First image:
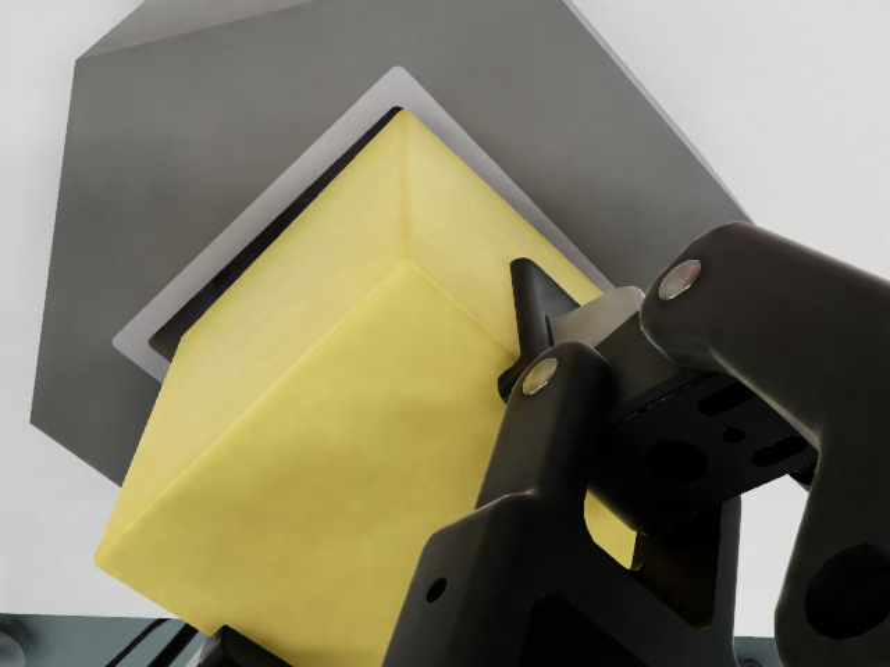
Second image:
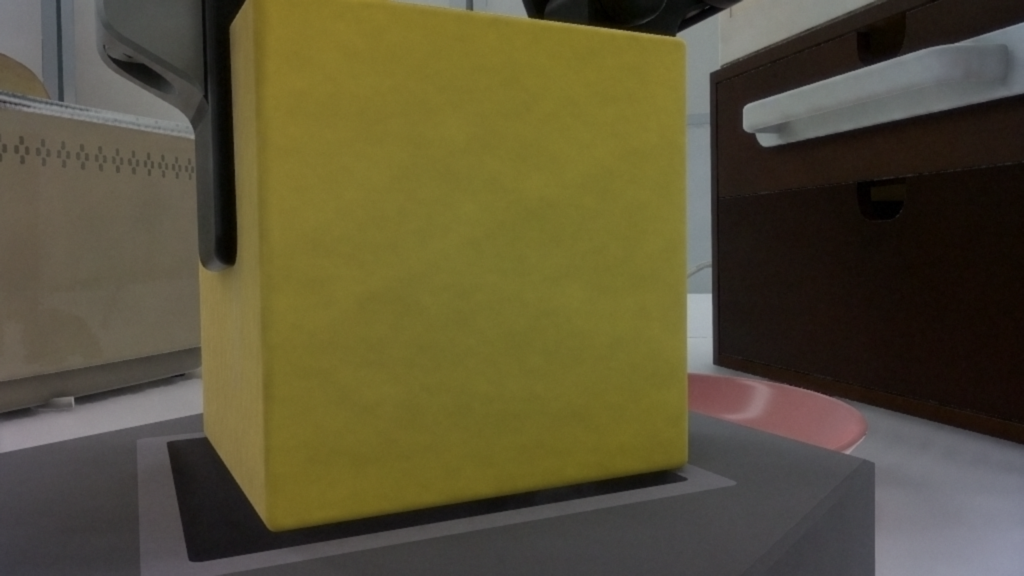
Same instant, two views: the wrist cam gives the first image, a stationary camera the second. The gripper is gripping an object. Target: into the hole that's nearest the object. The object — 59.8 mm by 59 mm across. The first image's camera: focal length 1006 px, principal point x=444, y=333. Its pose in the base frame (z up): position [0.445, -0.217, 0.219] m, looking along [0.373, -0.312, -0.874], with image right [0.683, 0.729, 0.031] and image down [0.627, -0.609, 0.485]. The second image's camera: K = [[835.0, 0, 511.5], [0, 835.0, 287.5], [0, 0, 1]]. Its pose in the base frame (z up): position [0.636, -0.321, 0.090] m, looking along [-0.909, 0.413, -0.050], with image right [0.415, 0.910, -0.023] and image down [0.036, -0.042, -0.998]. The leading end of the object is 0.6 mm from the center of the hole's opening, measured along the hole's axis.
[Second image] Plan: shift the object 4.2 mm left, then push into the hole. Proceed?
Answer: Not yet. Roll the object 2 degrees clockwise, as seen from its rear end. Then make that move, and slide it straight in.
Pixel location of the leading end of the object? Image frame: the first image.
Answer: x=409, y=329
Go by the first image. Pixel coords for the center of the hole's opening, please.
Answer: x=393, y=344
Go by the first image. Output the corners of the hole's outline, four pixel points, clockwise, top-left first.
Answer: x=144, y=342, x=397, y=102, x=637, y=346, x=390, y=535
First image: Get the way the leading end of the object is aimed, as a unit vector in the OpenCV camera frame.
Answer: [-0.04, -0.48, 0.88]
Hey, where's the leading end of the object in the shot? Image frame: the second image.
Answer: x=423, y=450
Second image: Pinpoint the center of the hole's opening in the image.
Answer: x=397, y=458
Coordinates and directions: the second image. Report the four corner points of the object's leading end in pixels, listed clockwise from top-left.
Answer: x=203, y=436, x=508, y=404, x=691, y=468, x=267, y=536
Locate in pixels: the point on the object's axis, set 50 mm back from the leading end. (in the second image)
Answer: x=418, y=135
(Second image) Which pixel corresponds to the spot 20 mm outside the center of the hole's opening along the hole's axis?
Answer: x=393, y=331
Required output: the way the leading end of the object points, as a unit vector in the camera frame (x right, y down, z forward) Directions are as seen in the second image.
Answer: [0.01, 1.00, 0.04]
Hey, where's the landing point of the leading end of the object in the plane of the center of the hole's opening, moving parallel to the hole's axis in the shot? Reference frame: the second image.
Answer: x=424, y=454
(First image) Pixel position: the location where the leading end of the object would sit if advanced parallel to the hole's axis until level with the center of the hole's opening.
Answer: x=409, y=328
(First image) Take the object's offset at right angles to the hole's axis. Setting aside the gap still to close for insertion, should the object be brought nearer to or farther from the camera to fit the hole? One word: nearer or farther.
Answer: farther
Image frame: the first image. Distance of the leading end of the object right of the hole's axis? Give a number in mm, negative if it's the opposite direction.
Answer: 2.9
